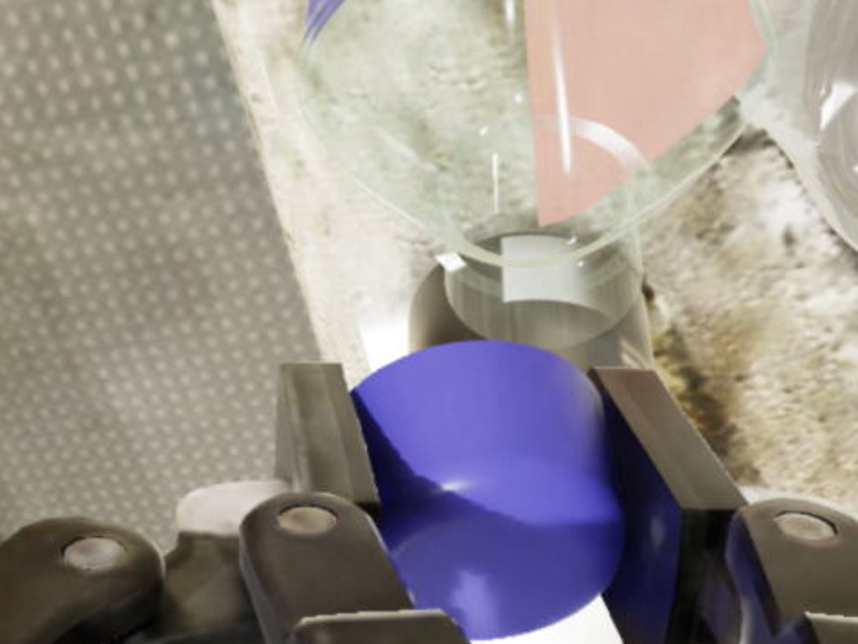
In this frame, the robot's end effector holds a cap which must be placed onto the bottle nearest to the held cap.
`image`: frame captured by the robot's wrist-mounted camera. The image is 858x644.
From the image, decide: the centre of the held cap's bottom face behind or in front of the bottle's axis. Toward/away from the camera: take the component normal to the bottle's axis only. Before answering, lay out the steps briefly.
Leading end at (464, 433), bottle at (542, 280)
Gap along the axis ≈ 33.5 mm
Pushed straight on, it lands at (462, 246)
Its miss has a component of 38.0 px toward the viewer
Scale that way ≈ 5.84 px/mm
Offset = 38.0 / 5.84 = 6.5 mm
So: In front
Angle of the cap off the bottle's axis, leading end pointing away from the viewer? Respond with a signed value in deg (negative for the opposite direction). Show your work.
If it were straight, the cap would be seen about 47° from end-on
It's seen about 50° from end-on
Its rear end leans 50 - 47 = 3° away from the viewer, so its leading end points toward the viewer
So: -3
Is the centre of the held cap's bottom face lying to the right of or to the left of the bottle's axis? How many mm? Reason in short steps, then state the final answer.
Leading end at (464, 433), bottle at (542, 280)
Gap along the axis ≈ 33.5 mm
Pushed straight on, it lands at (462, 246)
Its miss has a component of 78.7 px to the left
Scale that way ≈ 7.8 px/mm
Offset = 78.7 / 7.8 = 10.1 mm
So: 10.1 mm left
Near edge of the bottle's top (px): (541, 202)
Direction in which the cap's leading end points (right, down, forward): [0.00, -0.74, 0.67]
